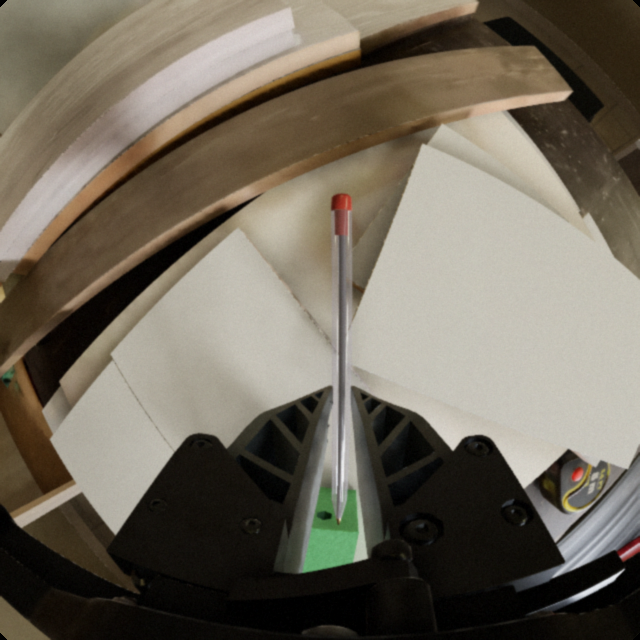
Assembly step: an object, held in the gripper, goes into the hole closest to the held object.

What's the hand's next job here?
Tilt the object's rear end 4° to the right and 12° further from the camera, pivoting on its leading end. Move the object 7.5 mm to the left and 7.8 mm further from the camera. Then push it straight in.
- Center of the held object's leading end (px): [338, 524]
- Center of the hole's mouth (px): [324, 515]
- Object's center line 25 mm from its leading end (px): [339, 489]

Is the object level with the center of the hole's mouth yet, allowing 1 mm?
Yes
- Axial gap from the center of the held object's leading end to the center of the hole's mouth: 0.6 mm
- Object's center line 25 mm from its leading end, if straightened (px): [344, 482]
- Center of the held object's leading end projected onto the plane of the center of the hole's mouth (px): [338, 525]
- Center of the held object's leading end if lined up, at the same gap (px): [324, 514]
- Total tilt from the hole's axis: 13°
